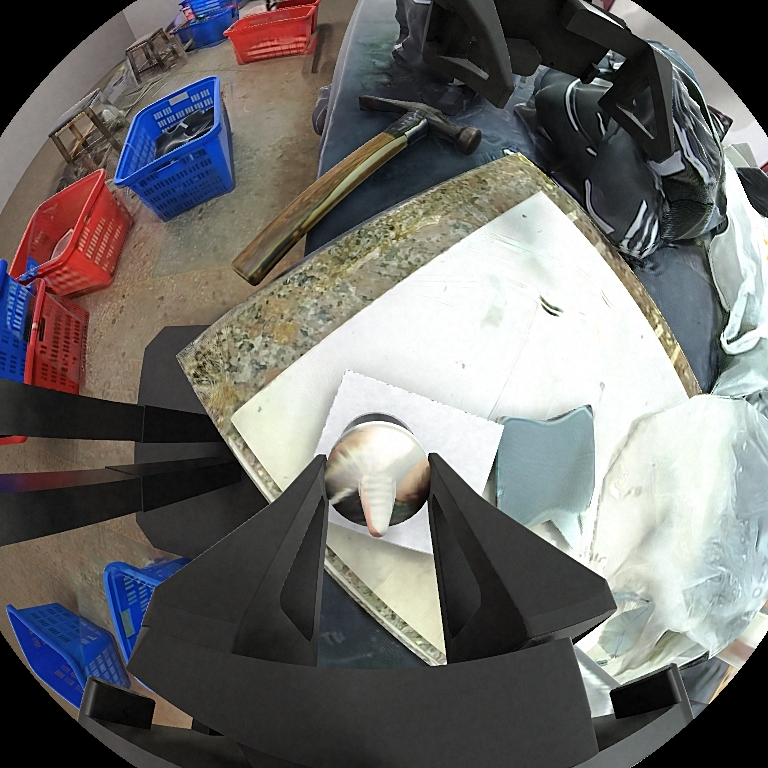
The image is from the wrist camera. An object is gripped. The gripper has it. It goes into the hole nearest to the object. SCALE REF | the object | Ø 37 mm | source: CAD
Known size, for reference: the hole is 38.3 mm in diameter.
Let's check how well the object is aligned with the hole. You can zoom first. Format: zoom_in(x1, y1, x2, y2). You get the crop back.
zoom_in(240, 380, 460, 600)
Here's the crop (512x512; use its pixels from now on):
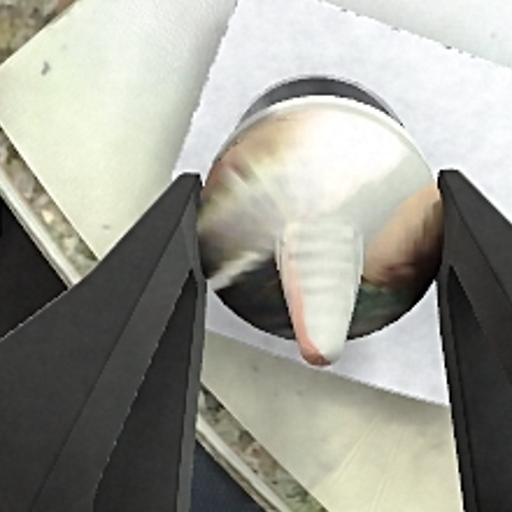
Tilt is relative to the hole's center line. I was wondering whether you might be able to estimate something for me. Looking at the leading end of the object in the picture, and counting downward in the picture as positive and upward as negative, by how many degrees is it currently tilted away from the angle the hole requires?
-18°
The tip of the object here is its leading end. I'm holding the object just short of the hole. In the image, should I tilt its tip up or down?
Down
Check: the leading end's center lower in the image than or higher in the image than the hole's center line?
Lower
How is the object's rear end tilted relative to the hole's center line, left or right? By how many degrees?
1 degree left
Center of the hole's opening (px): (317, 170)
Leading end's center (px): (320, 204)
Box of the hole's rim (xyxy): [221, 74, 413, 264]
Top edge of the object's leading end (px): (320, 94)
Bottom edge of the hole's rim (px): (317, 265)
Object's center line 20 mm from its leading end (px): (320, 263)
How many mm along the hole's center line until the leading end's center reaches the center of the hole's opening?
Hard to tell from nearly end-on: probably 19 to 35 mm. A look from the side would help.
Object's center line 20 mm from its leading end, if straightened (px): (322, 220)
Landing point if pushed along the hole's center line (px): (317, 189)
